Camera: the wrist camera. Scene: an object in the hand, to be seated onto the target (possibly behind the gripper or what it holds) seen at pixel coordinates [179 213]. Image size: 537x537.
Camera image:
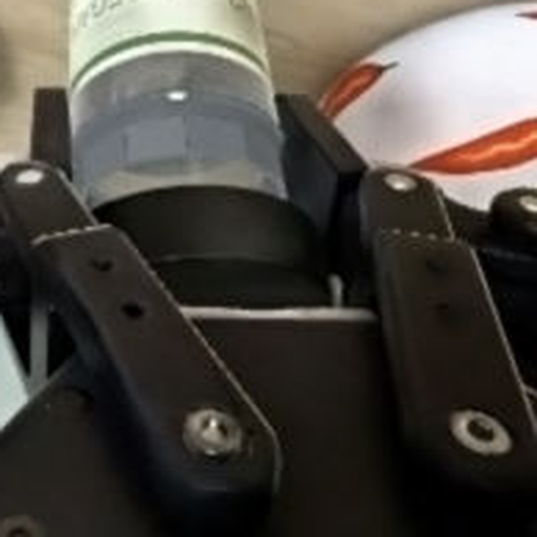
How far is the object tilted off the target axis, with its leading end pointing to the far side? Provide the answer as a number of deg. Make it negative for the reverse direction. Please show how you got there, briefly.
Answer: Leading end at (185, 252)
10 mm back along its center line: (191, 302)
If it were straight, that would be at (191, 302)
The difference has a component of 0.3 px to the far side
At about 2.3 px/mm, that's 0.3 / 2.3 = 0.1 mm
Its rear end leans asin(0.1 / 10) = 1° that way, so its leading end points to the near side
Answer: -1
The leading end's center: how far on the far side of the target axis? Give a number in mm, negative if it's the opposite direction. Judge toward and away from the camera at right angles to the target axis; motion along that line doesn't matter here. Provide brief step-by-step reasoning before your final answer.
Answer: Leading end at (185, 252), target at (179, 213)
Gap along the axis ≈ 10.6 mm
Pushed straight on, it lands at (180, 204)
Its miss has a component of 8.7 px to the near side
Scale that way ≈ 2.51 px/mm
Offset = 8.7 / 2.51 = 3.5 mm
Answer: -3.5
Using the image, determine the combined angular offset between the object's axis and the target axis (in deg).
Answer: 1
